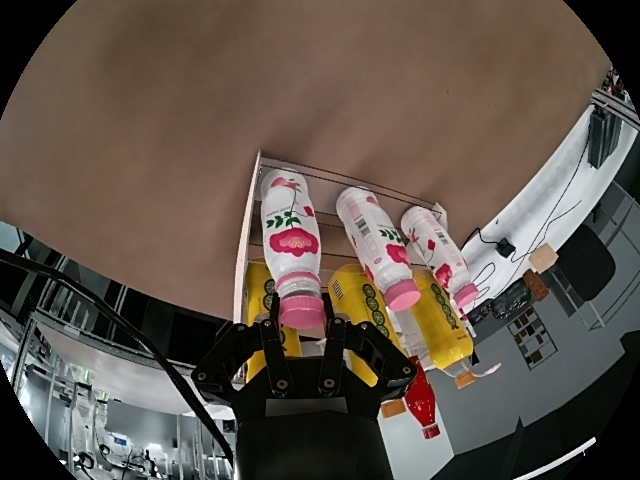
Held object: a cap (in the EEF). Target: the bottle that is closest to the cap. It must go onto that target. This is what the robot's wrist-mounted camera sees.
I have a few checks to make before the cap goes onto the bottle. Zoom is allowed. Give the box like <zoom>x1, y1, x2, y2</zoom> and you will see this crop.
<zoom>250, 250, 350, 350</zoom>
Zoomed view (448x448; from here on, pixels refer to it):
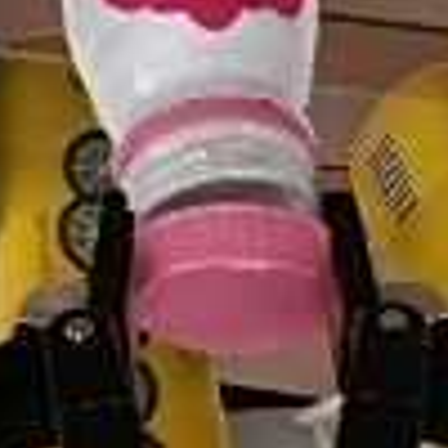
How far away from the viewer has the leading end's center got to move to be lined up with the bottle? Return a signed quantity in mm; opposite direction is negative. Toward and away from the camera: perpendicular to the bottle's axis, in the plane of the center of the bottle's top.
-3.9
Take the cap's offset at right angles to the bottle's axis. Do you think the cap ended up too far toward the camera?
No
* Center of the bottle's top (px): (224, 225)
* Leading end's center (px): (232, 258)
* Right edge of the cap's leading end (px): (339, 251)
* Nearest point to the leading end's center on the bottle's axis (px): (228, 248)
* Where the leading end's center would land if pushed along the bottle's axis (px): (228, 236)
